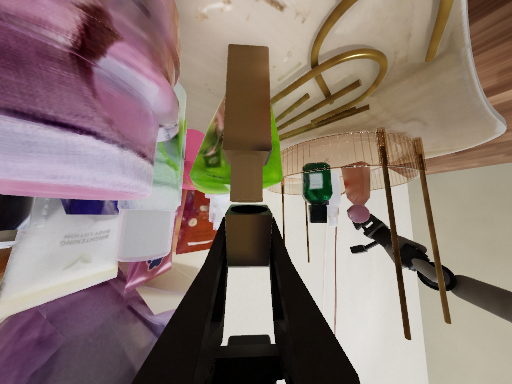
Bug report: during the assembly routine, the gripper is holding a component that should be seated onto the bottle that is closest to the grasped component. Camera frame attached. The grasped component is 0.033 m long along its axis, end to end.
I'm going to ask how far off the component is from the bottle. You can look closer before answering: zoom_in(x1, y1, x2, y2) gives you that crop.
zoom_in(210, 180, 310, 280)
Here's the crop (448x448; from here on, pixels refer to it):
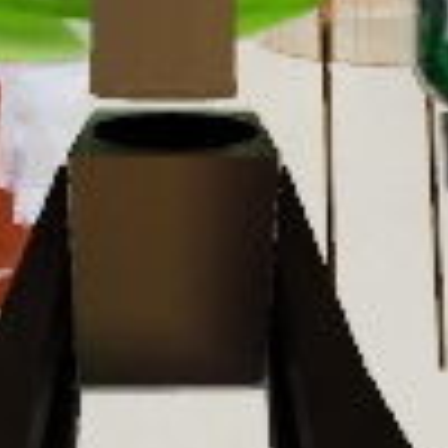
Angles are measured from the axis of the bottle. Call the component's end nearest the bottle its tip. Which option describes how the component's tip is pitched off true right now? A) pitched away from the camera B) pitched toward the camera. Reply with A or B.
B
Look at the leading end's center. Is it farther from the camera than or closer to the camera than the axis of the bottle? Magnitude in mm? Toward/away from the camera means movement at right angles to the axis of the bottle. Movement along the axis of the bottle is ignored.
Unclear from this view: probably between 14 mm closer and 16 mm farther. I'd look again from closer, or from another side.
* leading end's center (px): (174, 129)
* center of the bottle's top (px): (164, 96)
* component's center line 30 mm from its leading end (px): (172, 321)
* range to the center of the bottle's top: 10.7 cm
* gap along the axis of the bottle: 5 mm
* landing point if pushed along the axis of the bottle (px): (175, 94)
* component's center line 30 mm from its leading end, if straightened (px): (172, 342)
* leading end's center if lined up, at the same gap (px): (164, 130)
